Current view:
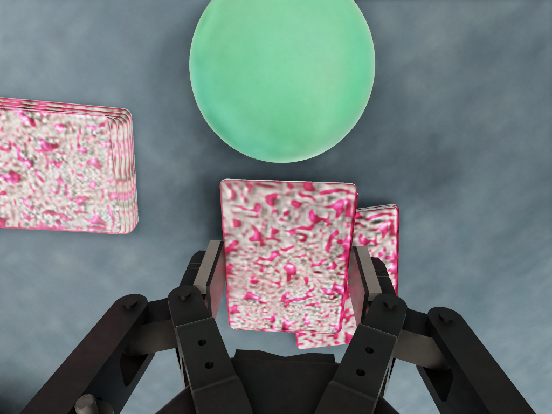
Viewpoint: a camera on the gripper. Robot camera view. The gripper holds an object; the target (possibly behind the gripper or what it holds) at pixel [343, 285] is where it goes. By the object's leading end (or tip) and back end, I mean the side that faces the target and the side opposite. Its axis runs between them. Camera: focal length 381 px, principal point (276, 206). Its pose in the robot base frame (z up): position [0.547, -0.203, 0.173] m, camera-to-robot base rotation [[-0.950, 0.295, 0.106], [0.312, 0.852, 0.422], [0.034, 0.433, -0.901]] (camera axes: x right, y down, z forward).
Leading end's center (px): (288, 266)
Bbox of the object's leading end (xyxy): [223, 184, 358, 332]
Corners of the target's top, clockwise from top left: (279, 220), (399, 205), (396, 339), (297, 350)
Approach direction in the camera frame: [-0.03, -0.43, 0.90]
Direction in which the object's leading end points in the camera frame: [0.05, -0.49, 0.87]
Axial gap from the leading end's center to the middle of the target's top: 10.8 mm
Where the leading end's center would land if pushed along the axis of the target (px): (287, 254)
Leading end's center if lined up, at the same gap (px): (347, 298)
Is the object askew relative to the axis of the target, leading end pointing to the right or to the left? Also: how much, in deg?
5° right
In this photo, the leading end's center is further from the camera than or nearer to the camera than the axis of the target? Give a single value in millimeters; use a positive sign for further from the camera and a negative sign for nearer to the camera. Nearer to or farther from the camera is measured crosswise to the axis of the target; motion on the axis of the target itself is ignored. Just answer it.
-27.0
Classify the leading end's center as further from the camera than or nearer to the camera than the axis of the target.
Nearer
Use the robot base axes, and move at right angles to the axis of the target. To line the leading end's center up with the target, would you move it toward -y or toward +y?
+y
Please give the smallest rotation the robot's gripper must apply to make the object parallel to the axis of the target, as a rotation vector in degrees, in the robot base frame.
[2, -5, 0]
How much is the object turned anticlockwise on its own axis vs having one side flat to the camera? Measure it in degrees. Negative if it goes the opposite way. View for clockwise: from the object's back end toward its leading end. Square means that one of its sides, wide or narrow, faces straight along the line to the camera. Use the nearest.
0
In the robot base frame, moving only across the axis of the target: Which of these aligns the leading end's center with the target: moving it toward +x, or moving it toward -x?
-x
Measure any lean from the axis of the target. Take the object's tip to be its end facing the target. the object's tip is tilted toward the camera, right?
yes
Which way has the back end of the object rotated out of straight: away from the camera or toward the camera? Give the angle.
Away from the camera, 2°
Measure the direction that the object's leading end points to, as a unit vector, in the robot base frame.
[-0.10, -0.03, -0.99]
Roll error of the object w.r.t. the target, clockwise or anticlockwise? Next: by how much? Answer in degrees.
7° clockwise
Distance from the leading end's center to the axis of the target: 37.2 mm
